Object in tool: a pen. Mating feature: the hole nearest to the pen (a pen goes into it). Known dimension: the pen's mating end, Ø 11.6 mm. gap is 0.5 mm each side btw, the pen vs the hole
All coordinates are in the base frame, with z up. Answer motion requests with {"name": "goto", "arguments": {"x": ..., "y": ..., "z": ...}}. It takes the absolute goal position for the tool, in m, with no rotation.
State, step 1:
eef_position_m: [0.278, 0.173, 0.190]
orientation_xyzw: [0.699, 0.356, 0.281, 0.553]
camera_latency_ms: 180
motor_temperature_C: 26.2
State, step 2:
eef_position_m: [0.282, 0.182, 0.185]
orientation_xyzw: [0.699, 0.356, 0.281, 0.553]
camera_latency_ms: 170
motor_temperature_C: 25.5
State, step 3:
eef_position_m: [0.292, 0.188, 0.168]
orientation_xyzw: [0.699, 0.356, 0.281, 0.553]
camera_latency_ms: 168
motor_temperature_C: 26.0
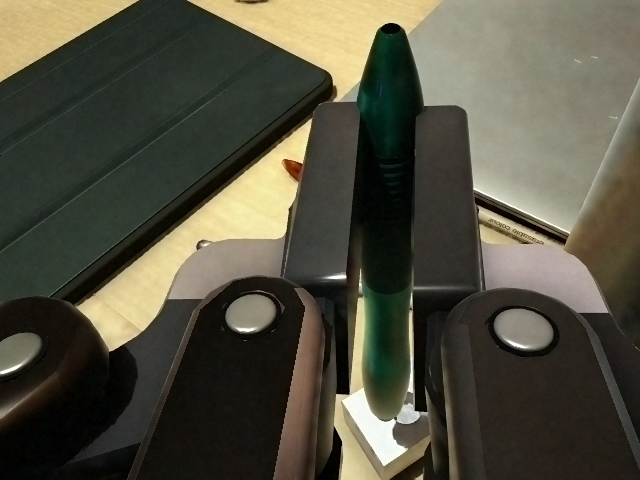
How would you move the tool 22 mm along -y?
{"name": "goto", "arguments": {"x": 0.292, "y": 0.166, "z": 0.168}}
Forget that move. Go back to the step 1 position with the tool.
{"name": "goto", "arguments": {"x": 0.278, "y": 0.173, "z": 0.190}}
